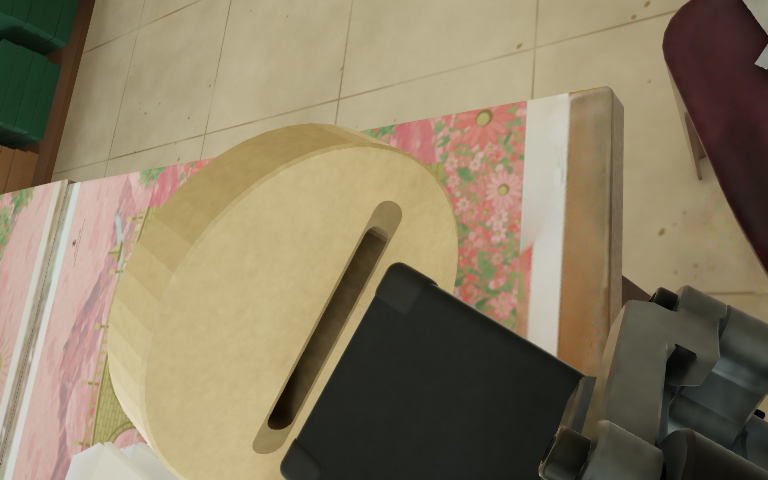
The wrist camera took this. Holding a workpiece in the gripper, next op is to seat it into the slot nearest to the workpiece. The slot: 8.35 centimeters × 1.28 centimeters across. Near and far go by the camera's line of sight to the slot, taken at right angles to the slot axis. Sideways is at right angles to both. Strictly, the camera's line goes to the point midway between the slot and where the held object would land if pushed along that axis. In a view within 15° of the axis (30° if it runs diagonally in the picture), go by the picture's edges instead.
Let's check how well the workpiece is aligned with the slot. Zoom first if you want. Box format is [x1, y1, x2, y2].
[150, 70, 560, 480]
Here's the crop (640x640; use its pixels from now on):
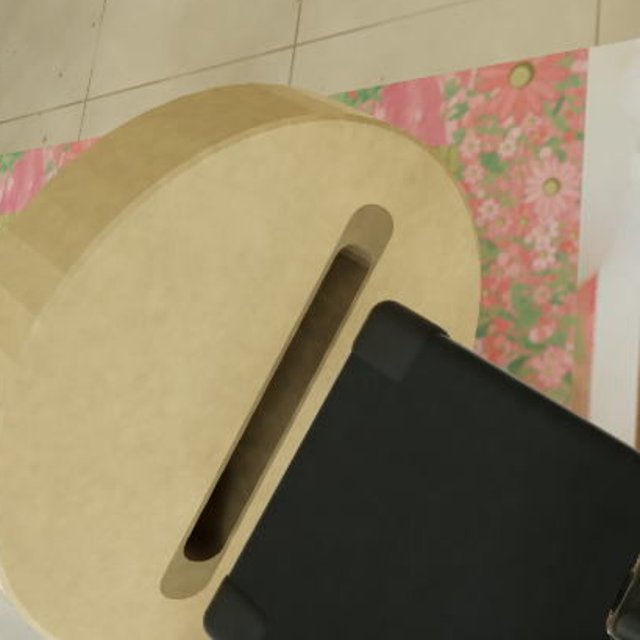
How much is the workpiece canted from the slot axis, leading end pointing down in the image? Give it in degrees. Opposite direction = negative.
0.0
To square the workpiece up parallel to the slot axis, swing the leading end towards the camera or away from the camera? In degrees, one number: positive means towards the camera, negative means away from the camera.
-0.4
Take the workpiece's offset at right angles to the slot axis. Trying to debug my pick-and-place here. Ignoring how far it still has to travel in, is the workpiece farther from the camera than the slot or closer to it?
Closer
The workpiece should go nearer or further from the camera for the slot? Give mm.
Further, 8.1 mm.
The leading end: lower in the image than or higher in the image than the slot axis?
lower
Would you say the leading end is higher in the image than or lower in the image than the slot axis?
lower
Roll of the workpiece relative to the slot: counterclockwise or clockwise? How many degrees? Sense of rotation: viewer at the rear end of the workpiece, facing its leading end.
1.3° clockwise
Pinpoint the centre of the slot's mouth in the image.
(278, 405)
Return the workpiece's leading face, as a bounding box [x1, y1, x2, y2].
[193, 294, 392, 621]
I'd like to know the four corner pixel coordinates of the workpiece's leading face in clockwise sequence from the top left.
(371, 294), (392, 304), (219, 621), (193, 620)
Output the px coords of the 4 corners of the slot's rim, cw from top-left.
(345, 238), (377, 253), (215, 562), (176, 560)
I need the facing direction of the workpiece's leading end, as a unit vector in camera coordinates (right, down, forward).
[-0.67, -0.38, 0.64]
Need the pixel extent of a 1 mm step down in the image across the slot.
4.4
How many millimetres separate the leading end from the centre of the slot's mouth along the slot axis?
19.7 mm
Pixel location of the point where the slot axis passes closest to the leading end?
(333, 447)
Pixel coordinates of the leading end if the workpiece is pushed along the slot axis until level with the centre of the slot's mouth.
(239, 417)
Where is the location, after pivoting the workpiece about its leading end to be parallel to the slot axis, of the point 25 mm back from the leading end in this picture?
(373, 525)
